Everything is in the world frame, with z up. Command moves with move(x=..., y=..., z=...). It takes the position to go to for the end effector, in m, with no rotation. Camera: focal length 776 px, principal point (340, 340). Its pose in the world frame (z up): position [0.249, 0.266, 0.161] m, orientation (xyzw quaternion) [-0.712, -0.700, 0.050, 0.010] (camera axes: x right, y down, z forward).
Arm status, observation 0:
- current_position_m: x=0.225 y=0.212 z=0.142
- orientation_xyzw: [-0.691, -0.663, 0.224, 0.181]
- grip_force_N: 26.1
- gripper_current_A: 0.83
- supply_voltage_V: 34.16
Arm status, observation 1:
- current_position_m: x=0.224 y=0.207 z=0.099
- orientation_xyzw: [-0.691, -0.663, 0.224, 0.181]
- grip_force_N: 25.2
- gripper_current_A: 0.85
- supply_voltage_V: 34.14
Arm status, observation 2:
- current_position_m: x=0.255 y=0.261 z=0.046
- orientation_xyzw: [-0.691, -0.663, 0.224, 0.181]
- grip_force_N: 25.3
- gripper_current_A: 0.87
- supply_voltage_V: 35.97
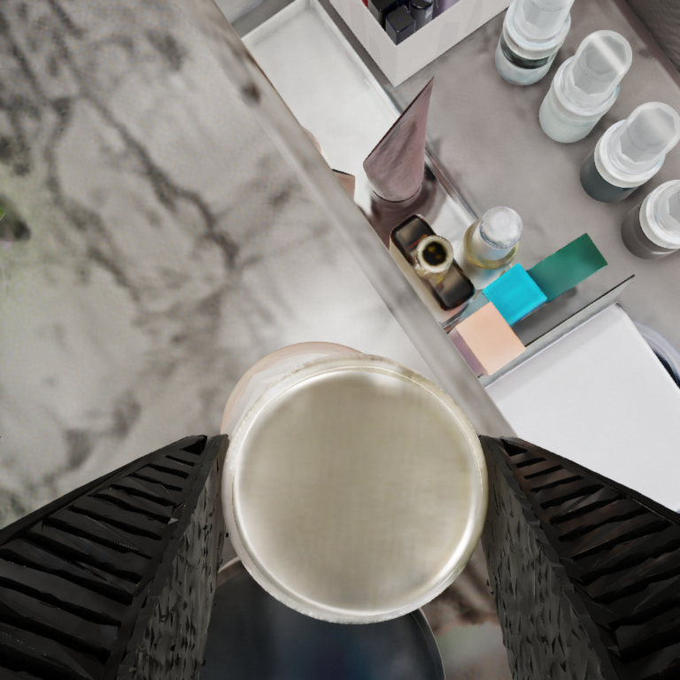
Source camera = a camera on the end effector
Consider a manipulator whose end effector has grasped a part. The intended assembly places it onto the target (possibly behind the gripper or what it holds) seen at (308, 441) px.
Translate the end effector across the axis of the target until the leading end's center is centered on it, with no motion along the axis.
move(x=0.251, y=0.253, z=0.046)

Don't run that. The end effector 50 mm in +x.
move(x=0.305, y=0.261, z=0.046)

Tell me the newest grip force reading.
25.3 N
